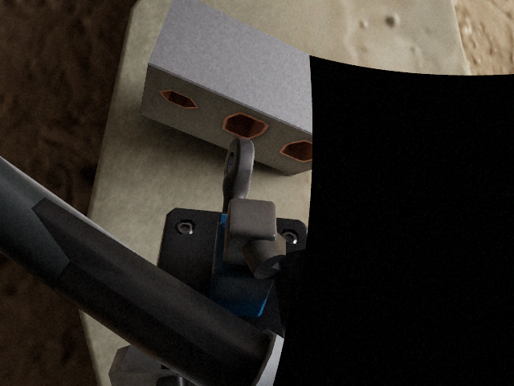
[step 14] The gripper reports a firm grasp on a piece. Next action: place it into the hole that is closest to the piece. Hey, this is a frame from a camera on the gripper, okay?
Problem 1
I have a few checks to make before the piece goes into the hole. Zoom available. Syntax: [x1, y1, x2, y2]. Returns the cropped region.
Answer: [160, 70, 320, 230]
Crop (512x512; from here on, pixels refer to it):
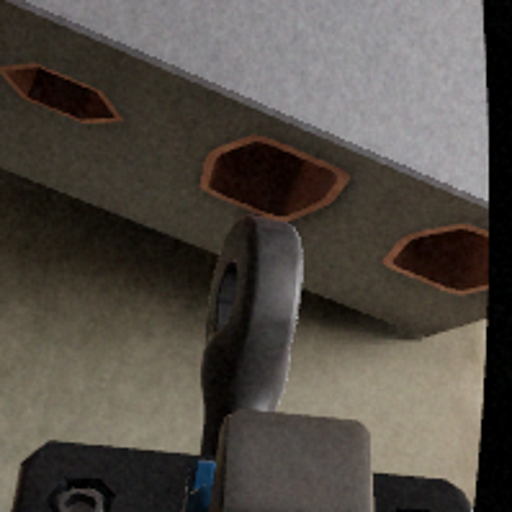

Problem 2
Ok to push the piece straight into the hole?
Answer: No. Swing the piece's tail end 12.5° to the left and 3.5° toward the viewer, pivoting on its leading end. Move the piece 8.2 mm away from the viewer. Then slide it straight in.
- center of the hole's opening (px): [267, 181]
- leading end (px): [262, 219]
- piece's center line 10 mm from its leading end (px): [253, 308]
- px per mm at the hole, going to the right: 8.6
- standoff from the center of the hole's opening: 6.9 mm
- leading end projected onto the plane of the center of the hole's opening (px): [282, 162]
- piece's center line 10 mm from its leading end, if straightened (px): [234, 303]
